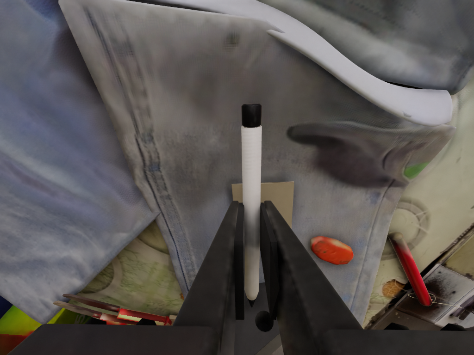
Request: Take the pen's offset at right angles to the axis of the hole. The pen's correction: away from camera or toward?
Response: Toward the camera.
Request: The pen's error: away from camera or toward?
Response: Away from the camera.
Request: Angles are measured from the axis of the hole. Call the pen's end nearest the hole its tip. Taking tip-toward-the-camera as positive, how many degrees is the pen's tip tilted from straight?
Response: 13.5 degrees
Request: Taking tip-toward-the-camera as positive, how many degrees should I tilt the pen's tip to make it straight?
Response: -13.5 degrees
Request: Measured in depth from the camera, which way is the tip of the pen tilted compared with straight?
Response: Toward the camera
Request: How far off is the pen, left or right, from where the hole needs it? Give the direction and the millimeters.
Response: 9.1 mm left
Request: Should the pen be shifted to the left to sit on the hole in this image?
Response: No
